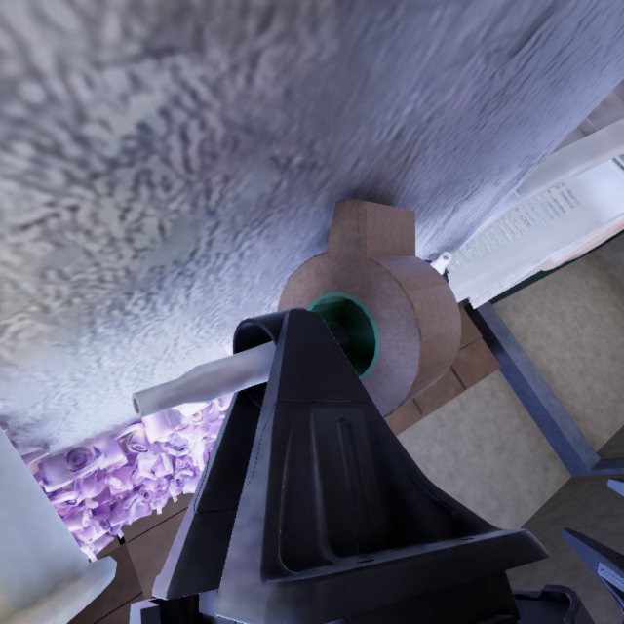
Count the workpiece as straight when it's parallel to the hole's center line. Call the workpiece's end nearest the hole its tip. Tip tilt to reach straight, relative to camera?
11.0° away from the camera.
